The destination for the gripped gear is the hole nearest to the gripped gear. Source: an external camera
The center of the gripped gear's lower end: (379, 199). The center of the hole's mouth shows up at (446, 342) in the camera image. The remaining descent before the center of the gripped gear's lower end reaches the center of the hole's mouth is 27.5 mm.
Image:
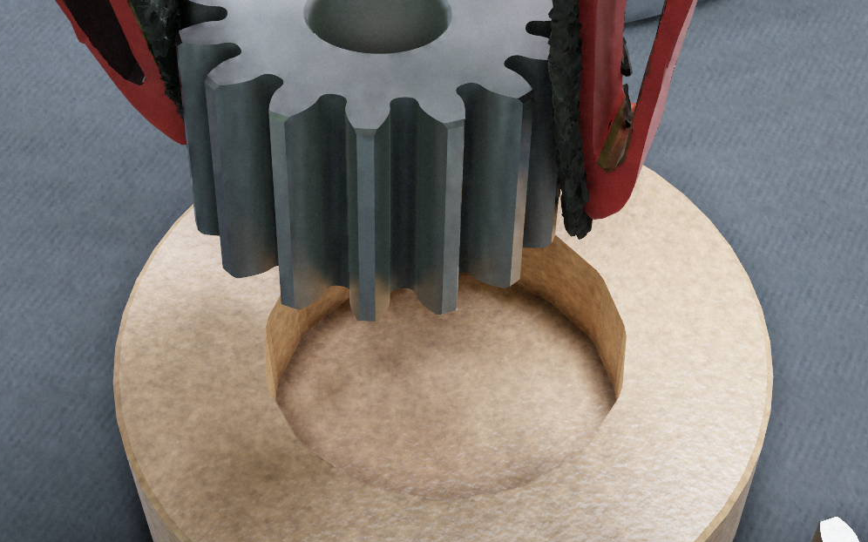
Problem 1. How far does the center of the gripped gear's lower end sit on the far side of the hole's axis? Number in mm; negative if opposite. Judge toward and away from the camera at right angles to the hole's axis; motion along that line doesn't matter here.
+0.8
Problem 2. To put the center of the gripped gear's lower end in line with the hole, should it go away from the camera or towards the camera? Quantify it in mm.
0.8 mm towards
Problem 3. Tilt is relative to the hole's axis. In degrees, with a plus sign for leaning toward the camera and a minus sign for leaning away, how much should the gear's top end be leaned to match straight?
+10°
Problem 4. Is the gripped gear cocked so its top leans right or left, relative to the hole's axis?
Right
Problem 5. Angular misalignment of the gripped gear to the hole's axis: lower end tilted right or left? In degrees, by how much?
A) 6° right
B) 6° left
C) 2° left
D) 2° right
C
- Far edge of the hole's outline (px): (440, 205)
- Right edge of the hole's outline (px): (626, 337)
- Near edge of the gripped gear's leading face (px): (380, 324)
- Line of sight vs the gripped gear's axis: 51°
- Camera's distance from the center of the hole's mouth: 20.3 cm
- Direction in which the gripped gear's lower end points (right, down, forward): [-0.06, 0.73, 0.69]
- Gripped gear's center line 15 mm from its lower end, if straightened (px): (374, 108)
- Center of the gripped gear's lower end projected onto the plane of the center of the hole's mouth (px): (386, 338)
